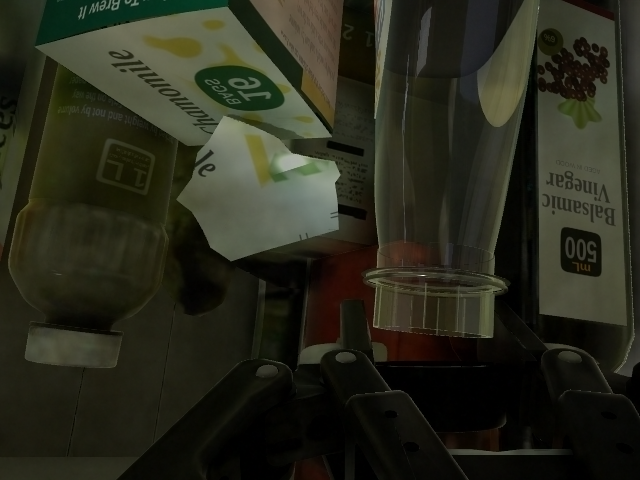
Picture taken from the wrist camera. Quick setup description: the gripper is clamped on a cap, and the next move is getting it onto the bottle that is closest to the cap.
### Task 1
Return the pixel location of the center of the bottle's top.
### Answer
(430, 332)
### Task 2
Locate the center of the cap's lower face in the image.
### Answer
(430, 363)
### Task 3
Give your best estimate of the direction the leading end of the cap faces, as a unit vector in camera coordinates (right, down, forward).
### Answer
[0.00, -0.98, 0.19]
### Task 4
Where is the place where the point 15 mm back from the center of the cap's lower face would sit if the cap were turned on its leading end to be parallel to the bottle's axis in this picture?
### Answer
(427, 417)
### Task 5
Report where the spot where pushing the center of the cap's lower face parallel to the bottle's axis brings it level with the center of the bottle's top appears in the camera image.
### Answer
(432, 331)
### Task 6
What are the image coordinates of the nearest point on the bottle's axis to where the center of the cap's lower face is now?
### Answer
(428, 362)
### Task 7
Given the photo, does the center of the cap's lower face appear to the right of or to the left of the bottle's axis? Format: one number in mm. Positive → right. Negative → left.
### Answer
0.5
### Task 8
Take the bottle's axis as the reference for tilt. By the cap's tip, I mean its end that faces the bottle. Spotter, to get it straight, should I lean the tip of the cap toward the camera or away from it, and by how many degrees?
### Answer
Away from the camera, 2°
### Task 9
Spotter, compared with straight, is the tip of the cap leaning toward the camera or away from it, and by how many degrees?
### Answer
Toward the camera, 2°
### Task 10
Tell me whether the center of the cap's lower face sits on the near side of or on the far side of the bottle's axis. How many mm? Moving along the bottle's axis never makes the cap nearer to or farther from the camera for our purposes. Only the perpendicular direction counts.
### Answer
Unclear from this view: probably between 5.0 mm to the near side and 20.0 mm to the far side. I'd look again from closer, or from another side.
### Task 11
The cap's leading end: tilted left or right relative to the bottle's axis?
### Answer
left
